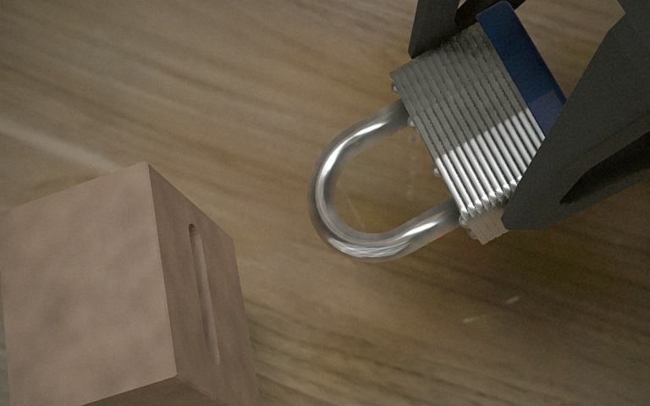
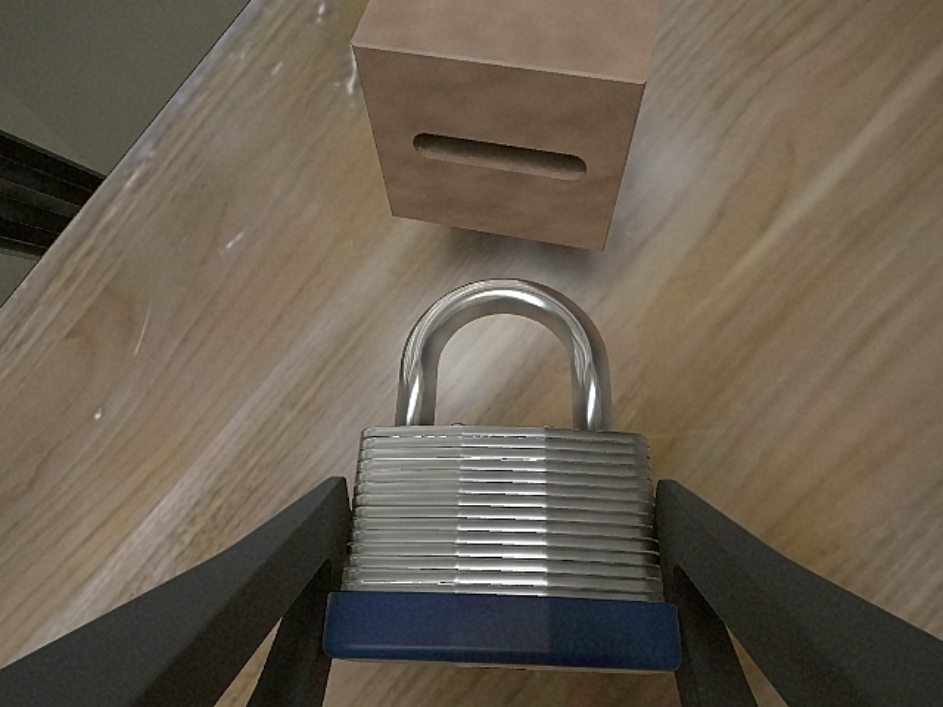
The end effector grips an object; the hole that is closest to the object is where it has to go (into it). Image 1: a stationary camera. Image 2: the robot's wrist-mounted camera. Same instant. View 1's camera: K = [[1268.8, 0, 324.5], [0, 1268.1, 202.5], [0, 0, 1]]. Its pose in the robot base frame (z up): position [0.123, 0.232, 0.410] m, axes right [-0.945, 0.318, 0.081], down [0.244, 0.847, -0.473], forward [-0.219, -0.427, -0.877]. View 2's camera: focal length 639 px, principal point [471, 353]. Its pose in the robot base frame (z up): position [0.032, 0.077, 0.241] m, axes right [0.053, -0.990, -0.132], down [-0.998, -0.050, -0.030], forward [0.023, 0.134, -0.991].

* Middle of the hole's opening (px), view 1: [204, 293]
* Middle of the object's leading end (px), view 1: [312, 225]
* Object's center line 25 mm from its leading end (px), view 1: [392, 181]
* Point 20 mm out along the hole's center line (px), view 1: [270, 271]
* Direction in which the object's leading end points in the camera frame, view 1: [-0.86, 0.48, 0.15]
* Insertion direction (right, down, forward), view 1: [-0.92, 0.31, 0.23]
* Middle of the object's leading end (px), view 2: [505, 280]
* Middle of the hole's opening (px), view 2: [498, 156]
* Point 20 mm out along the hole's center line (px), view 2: [479, 222]
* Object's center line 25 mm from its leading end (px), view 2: [503, 385]
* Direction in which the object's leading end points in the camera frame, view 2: [0.04, -0.89, 0.46]
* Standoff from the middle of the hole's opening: 35 mm
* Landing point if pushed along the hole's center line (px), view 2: [535, 161]
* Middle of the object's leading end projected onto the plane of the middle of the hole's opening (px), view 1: [199, 263]

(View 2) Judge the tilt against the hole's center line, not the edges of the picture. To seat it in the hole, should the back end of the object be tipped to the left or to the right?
left

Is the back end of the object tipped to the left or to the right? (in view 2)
right

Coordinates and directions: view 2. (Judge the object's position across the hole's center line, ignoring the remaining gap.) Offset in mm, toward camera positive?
2 mm

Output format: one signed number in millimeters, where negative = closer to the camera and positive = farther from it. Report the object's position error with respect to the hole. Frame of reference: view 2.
-2

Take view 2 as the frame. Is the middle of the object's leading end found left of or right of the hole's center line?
Right

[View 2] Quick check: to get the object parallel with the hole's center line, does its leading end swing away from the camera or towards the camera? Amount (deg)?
3 deg towards

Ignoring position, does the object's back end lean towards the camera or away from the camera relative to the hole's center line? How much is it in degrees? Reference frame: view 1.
4 deg away

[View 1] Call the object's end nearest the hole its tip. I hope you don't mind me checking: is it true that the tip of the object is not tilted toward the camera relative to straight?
No
